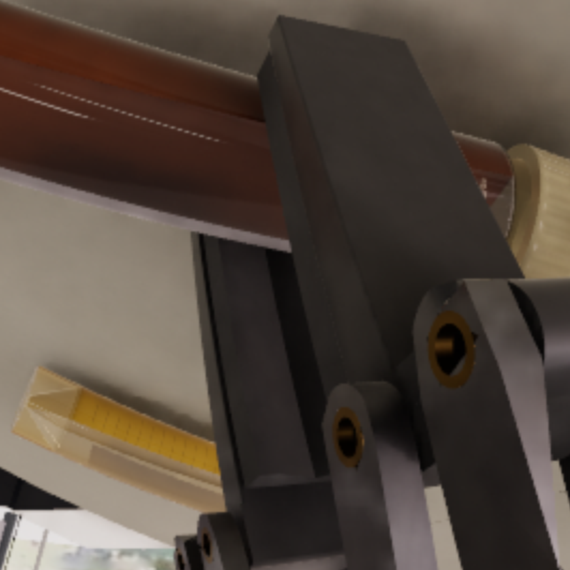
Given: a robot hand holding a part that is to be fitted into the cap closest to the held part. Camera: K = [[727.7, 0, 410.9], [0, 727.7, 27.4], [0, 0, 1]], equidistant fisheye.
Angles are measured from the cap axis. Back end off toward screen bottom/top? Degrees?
Toward screen bottom, 5.4°
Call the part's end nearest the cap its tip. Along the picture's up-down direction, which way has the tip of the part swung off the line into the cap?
Upward
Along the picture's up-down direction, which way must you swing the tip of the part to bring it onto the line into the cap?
Downward
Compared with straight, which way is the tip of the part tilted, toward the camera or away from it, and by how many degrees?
Away from the camera, 11.3°
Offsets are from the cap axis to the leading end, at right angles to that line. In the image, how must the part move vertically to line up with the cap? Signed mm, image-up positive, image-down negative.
-1.8 mm
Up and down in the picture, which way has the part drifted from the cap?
Up
